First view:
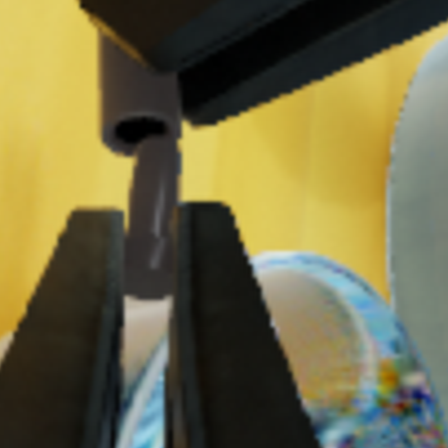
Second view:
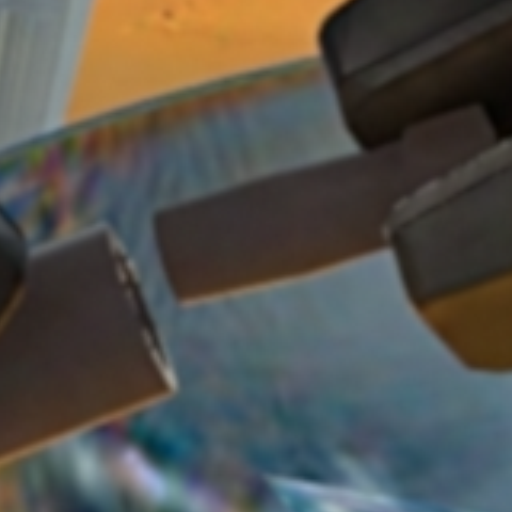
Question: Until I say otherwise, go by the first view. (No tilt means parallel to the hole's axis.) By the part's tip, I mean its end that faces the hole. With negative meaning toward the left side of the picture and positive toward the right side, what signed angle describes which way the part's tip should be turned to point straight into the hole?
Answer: -6°
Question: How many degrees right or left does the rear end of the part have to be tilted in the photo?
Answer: 6° right.
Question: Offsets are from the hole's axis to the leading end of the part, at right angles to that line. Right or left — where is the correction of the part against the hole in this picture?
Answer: Left
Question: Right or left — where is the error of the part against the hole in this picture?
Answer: Right
